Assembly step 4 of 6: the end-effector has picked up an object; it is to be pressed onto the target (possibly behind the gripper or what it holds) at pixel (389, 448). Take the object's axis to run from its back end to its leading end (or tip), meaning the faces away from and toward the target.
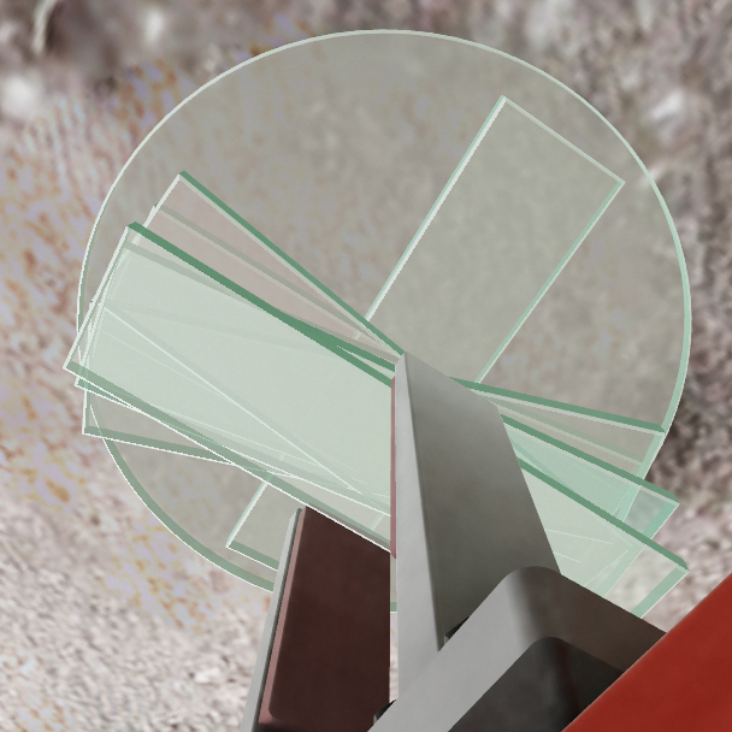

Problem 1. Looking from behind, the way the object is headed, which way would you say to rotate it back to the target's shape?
Counterclockwise.

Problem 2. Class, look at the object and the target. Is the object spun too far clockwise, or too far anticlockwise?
clockwise

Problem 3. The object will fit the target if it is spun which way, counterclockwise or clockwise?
counterclockwise

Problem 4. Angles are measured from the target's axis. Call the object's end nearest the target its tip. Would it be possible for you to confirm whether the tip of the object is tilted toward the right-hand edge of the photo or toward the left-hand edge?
It is tilted toward the right-hand edge.

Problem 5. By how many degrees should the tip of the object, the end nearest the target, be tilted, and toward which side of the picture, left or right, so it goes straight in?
4° to the left

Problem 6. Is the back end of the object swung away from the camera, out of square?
No

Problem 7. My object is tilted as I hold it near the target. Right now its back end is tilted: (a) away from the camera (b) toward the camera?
b
